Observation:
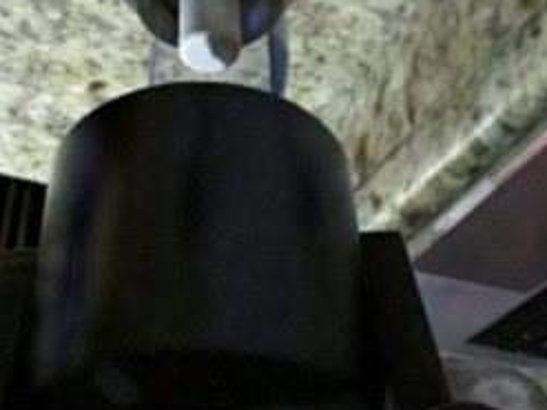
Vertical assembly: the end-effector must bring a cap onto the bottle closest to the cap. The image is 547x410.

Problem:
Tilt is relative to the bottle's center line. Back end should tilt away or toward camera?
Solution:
away

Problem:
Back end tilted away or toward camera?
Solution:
toward

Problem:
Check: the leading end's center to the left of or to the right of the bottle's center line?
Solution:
Left
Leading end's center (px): [198, 189]
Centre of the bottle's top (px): [209, 55]
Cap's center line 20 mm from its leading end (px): [198, 286]
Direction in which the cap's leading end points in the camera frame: [0.05, -0.71, 0.70]
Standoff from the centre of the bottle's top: 31.2 mm
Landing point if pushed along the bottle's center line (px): [199, 54]
